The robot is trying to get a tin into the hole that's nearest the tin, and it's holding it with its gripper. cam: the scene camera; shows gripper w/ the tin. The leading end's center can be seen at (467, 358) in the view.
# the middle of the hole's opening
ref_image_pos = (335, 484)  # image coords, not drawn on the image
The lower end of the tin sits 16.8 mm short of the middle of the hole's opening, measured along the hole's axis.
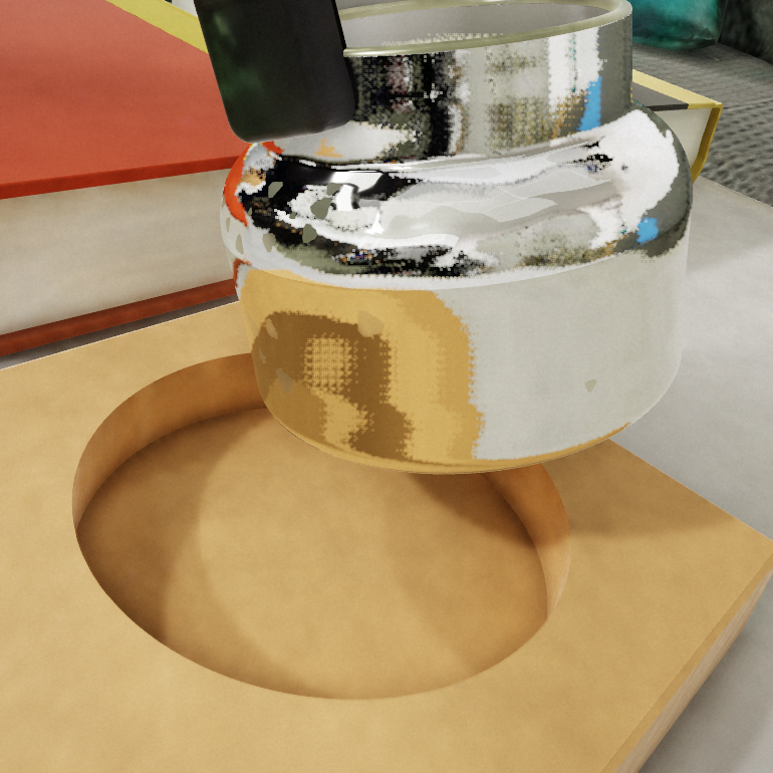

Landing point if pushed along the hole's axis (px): (448, 428)

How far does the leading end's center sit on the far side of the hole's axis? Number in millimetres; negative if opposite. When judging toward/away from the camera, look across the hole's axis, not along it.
24.0

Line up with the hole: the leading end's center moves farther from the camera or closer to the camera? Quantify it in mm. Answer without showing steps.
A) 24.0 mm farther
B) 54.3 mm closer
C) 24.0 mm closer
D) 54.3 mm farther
C
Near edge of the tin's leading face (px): (448, 481)
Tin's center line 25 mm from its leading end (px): (457, 234)
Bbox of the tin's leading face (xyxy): [265, 277, 674, 481]

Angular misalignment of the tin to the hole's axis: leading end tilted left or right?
Right

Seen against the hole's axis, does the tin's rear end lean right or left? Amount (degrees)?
17.6 deg left
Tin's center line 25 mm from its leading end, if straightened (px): (500, 240)

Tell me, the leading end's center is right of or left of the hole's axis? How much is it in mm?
17.9 mm right

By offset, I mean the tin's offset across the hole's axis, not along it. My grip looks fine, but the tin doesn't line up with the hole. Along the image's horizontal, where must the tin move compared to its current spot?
To the left of it.
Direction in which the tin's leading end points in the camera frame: [0.09, 0.91, 0.40]

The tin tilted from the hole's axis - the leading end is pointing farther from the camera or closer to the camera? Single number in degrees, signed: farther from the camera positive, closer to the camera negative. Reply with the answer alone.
-1.2
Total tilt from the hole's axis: 17.7 deg
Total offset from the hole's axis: 29.9 mm
